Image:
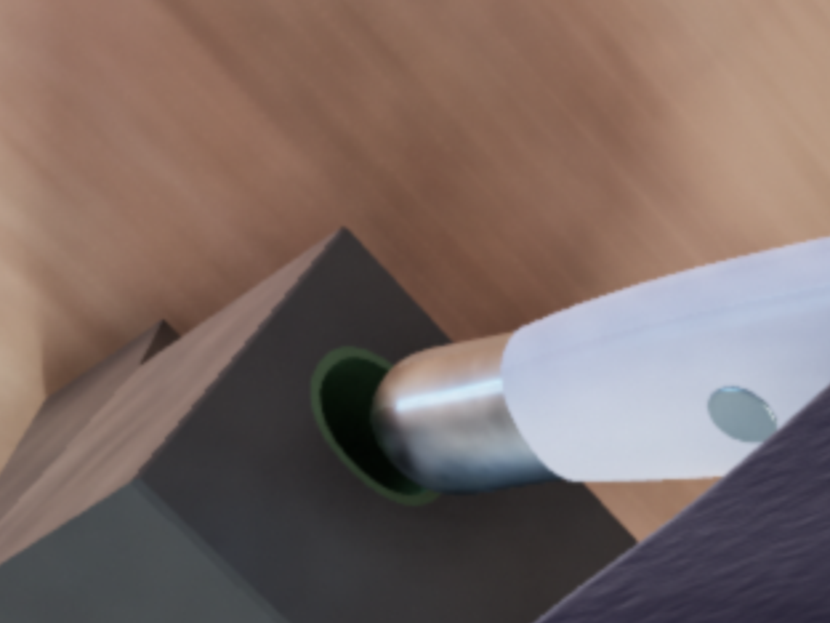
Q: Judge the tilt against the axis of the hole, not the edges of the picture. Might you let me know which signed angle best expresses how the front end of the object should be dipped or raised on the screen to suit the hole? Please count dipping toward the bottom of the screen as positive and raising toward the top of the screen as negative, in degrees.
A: +13.7°

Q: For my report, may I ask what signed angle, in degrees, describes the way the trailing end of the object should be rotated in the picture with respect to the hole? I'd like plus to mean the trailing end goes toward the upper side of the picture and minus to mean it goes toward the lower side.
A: +13.7°

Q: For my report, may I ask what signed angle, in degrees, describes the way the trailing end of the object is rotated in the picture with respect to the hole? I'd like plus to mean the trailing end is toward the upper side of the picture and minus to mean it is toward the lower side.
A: -13.7°

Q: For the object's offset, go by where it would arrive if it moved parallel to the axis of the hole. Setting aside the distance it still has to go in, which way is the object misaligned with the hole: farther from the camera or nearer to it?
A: Nearer

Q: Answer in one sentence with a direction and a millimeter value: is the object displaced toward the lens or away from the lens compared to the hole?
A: It is displaced 5.8 mm toward the lens.

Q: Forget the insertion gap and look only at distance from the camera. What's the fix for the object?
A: Move it away from the camera.

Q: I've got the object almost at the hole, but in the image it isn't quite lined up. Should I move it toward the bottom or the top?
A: top

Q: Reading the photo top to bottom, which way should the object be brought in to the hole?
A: Toward the top
